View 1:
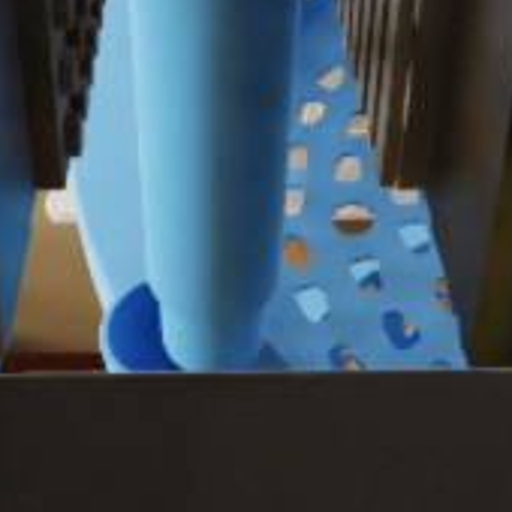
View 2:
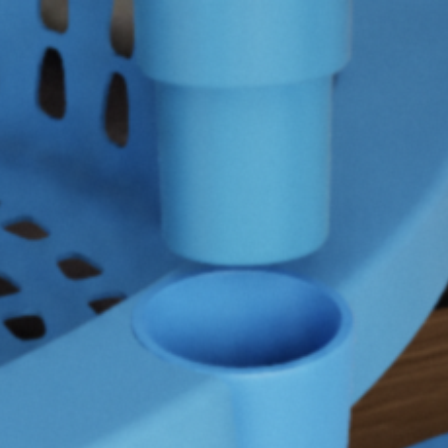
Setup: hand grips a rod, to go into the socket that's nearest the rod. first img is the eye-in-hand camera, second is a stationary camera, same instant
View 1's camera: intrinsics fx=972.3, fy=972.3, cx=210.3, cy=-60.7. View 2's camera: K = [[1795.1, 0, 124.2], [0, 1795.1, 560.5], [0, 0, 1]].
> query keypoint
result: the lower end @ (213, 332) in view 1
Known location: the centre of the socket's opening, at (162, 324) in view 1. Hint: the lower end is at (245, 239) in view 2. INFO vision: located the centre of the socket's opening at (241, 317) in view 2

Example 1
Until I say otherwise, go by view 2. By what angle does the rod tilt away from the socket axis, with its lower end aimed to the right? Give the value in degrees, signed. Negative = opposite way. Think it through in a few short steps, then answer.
Lower end at (245, 239)
10 mm back along its center line: (244, 144)
If it were straight, that would be at (246, 149)
The difference has a component of 2.5 px to the left
At about 9.92 px/mm, that's 2.5 / 9.92 = 0.3 mm
Its tail end leans asin(0.3 / 10) = 2° that way, so its lower end points to the right
So: 2
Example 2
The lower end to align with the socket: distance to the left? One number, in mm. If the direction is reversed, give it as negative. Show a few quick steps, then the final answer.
Lower end at (245, 239), socket at (241, 317)
Gap along the axis ≈ 3.3 mm
Pushed straight in, it lands at (245, 268)
Its miss has a component of 2.7 px to the right
Scale that way ≈ 9.75 px/mm
Offset = 2.7 / 9.75 = 0.3 mm
So: 0.3
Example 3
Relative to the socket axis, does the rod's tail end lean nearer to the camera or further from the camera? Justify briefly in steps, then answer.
Lower end at (245, 239)
10 mm back along its center line: (244, 144)
If it were straight, that would be at (246, 149)
The difference has a component of 6.0 px further from the camera
At about 4.12 px/mm, that's 6.0 / 4.12 = 1.5 mm
Its tail end leans asin(1.5 / 10) = 9° that way, so its lower end points nearer to the camera
So: Further
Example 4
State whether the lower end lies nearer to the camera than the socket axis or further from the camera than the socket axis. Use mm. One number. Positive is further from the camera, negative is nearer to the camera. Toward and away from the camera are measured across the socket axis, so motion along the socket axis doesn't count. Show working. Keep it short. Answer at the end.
View 2: lower end at (245, 239), socket at (241, 317)
View 1: lower end at (213, 332), socket at (162, 324)
Let g be the gap along the axis, d the offset away from view 2's camera, and s the offset to the right in view 2
s ≈ 0.3 mm
In view 2 it looks 8.0 mm out along the axis: 0.87 g + 0.49 d = 8.0
In view 1 it looks -3.7 mm out along the axis: 0.59 g - 0.52 d - 0.62 s = -3.7
Solving: g = 3.3 mm, d = 10.5 mm
So: 10.5
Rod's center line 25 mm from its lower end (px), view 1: (213, 239)
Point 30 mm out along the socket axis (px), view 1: (131, 211)
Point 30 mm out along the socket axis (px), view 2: (245, 24)
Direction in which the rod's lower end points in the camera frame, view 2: [0.04, 0.88, 0.48]
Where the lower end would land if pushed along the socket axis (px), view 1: (215, 343)
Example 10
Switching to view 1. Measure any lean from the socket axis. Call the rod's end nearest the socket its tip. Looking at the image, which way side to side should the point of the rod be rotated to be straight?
Right
